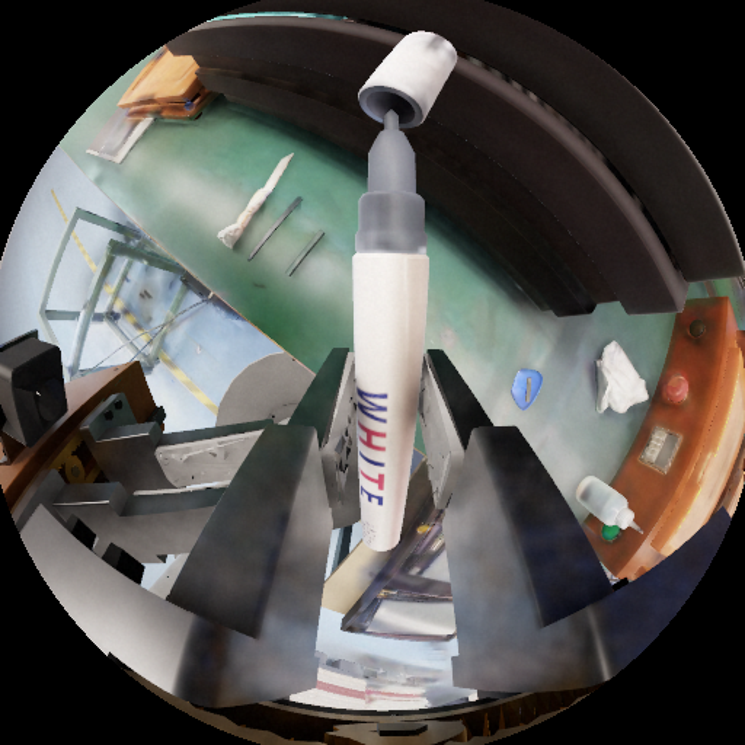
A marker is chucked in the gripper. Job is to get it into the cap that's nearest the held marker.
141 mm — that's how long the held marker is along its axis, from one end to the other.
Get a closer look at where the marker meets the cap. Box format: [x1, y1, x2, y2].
[270, 10, 470, 210]
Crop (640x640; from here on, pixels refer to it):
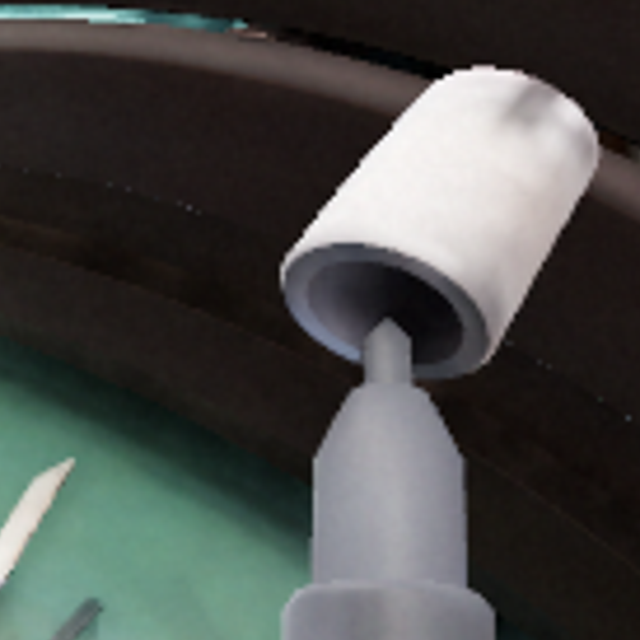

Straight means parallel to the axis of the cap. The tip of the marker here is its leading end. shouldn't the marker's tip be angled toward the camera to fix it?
no

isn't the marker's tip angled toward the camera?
yes

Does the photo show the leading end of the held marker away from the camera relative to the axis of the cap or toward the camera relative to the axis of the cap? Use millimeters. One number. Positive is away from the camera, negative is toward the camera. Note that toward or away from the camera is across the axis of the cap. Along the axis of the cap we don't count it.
0.1

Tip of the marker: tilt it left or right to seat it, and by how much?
Right by 24°

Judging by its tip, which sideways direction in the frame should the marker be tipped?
Right
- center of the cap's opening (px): (384, 314)
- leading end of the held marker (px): (387, 321)
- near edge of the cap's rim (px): (410, 272)
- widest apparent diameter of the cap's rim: 166 px
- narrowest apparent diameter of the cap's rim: 92 px
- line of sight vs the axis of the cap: 51°
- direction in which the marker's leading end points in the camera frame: [0.00, -0.89, -0.45]

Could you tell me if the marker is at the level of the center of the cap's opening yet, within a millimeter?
yes
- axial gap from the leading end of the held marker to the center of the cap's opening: 0.3 mm
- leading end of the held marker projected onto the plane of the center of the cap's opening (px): (389, 318)
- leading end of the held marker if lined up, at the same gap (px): (382, 317)
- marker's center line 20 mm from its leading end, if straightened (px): (266, 536)
